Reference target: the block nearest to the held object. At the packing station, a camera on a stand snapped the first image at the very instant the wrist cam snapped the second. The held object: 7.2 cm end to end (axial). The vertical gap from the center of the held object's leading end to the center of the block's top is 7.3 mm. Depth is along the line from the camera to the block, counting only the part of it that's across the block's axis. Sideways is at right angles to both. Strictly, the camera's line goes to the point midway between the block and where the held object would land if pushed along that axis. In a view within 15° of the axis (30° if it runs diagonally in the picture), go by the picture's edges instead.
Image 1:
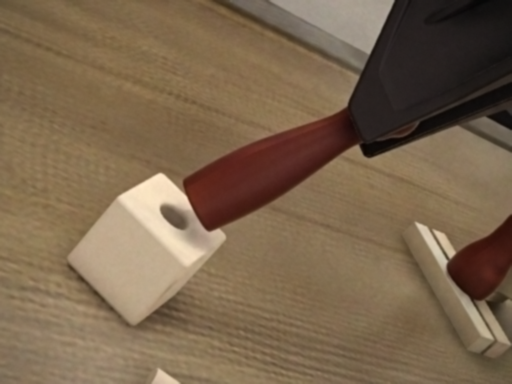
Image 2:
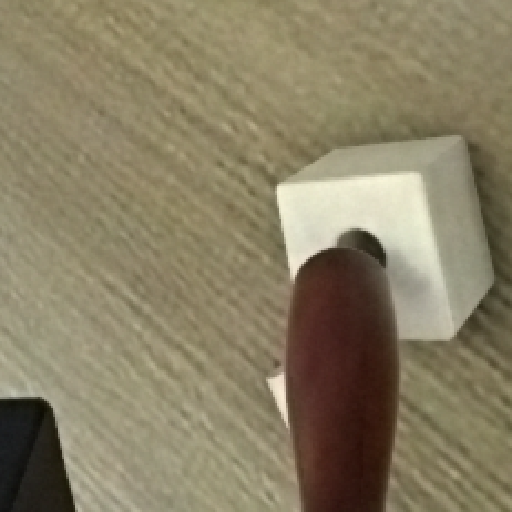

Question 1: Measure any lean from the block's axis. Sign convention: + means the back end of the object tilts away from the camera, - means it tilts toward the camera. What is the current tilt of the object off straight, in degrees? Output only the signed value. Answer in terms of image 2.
-7
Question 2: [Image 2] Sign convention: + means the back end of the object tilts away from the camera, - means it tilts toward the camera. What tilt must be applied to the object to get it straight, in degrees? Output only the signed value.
+7
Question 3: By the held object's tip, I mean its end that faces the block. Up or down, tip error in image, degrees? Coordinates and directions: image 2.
Up 28°
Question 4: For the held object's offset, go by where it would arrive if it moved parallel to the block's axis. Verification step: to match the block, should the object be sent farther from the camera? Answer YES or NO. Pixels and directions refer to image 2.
NO
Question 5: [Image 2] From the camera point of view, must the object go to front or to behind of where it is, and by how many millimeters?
To front, 2.0 mm
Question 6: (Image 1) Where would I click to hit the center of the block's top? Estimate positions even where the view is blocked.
(175, 216)
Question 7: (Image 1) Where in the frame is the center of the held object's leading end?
(195, 206)
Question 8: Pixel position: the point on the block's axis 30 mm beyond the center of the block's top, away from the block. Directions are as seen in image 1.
(237, 145)
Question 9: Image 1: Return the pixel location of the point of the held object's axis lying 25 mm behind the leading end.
(272, 168)
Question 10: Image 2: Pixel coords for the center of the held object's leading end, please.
(341, 288)
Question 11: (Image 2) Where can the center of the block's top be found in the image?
(358, 259)
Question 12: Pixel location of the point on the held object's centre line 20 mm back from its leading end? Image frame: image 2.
(345, 371)
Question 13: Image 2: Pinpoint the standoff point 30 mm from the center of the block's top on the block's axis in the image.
(285, 325)
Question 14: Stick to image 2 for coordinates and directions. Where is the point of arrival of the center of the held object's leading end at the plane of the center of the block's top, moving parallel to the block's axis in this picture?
(357, 273)
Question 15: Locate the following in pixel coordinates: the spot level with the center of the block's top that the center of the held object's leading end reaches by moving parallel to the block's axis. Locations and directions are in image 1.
(180, 222)
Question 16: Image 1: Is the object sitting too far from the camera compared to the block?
No
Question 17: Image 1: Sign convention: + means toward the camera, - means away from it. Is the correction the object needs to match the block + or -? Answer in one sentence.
The correction is -.
